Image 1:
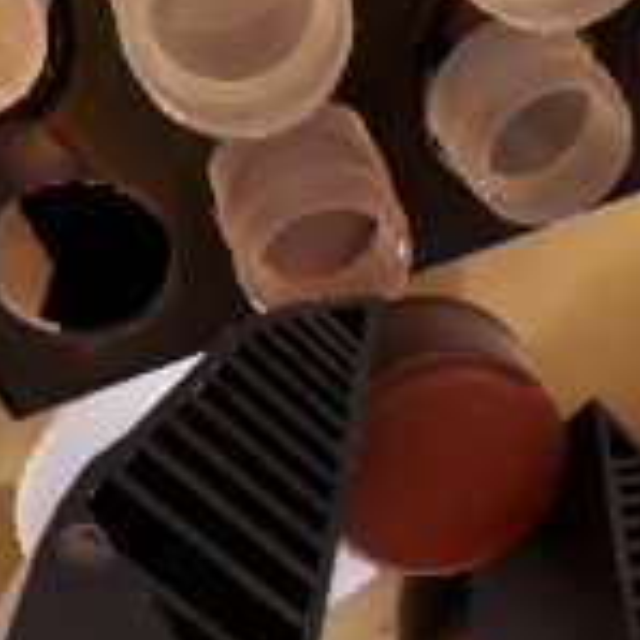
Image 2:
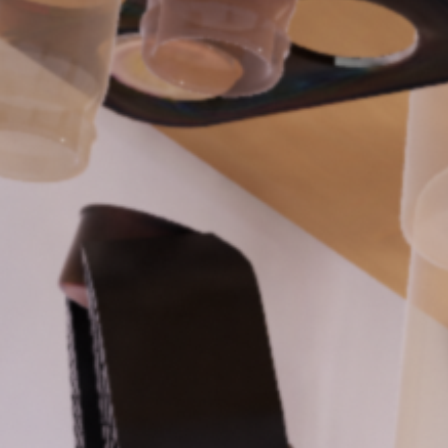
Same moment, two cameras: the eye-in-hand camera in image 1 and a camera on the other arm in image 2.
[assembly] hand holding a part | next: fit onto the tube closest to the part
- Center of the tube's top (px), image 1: (330, 271)
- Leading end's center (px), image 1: (414, 409)
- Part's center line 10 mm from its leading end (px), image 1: (431, 449)
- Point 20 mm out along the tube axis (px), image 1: (360, 353)
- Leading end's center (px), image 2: (164, 237)
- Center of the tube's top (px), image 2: (211, 67)
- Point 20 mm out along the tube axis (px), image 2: (198, 165)
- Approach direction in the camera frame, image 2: [0.06, -0.94, 0.34]
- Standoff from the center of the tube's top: 35.7 mm
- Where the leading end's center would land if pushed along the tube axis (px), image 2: (189, 59)
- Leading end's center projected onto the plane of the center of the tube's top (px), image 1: (351, 252)
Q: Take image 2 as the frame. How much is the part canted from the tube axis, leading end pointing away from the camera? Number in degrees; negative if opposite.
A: -10
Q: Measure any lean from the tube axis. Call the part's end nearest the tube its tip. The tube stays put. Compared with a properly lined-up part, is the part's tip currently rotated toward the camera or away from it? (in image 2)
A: The tip is rotated 10° toward the camera.
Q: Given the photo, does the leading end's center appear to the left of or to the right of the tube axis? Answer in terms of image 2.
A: Left
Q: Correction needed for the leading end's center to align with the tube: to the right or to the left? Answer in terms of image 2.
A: Right
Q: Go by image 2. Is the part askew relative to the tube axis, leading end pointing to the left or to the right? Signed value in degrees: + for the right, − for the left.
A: 11
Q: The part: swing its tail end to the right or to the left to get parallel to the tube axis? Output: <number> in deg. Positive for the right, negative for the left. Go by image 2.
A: 11
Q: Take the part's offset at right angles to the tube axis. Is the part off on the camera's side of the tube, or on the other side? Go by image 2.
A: the camera's side
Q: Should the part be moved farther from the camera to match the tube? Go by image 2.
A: Yes
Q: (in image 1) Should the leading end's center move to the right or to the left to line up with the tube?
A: Left
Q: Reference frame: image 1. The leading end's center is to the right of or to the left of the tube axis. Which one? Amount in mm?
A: Right, 4.1 mm
